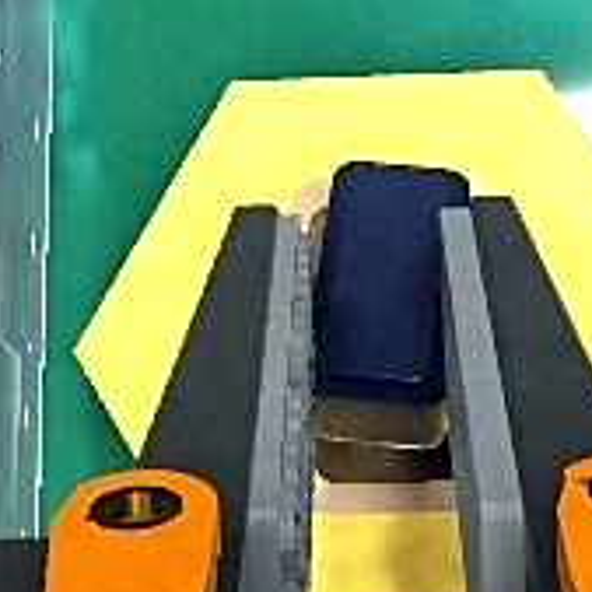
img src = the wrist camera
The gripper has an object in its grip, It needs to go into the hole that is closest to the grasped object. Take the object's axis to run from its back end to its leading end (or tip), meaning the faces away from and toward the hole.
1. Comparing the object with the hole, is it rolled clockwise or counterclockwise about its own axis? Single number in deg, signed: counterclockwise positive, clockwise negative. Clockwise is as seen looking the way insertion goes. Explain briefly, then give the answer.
Across its leading end, its midline runs from [322, 319] to [458, 333]
Matched to the hole, that would run from [321, 328] to [459, 324]
So it's rolled about 9° clockwise
Final answer: -9

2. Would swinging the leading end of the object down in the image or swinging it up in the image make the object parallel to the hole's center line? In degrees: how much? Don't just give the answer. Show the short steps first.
Leading end at [390, 326]
10 mm back along its center line: [388, 283]
If it were straight, that would be at [388, 306]
The difference has a component of 24.1 px up in the image
At about 9.73 px/mm, that's 24.1 / 9.73 = 2.5 mm
Its back end leans asin(2.5 / 10) = 14° that way, so its leading end points down in the image
Final answer: 14 deg up

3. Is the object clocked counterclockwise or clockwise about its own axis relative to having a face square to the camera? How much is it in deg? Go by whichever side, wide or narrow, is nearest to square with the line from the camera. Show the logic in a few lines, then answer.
Across its leading end, its midline runs from [322, 319] to [458, 333]
Square to the camera, that would run from [321, 330] to [458, 323]
So it's rolled about 10° clockwise
Final answer: 10 deg clockwise

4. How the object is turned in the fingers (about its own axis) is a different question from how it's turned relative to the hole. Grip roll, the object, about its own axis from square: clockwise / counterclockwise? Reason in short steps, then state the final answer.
Across its leading end, its midline runs from [322, 319] to [458, 333]
Square in the fingers, that would run from [321, 329] to [458, 323]
So it's rolled about 9° clockwise
Final answer: Clockwise

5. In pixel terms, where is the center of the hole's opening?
[394, 338]

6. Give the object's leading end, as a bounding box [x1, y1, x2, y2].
[303, 208, 472, 453]

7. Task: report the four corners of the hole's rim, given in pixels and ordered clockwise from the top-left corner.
[307, 204], [472, 198], [485, 479], [313, 485]

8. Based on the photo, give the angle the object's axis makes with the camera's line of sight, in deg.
26

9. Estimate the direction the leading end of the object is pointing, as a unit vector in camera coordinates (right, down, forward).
[0.04, 0.52, 0.85]

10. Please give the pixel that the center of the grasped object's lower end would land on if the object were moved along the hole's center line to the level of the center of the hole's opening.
[391, 337]

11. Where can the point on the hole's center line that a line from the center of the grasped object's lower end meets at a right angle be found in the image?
[393, 327]
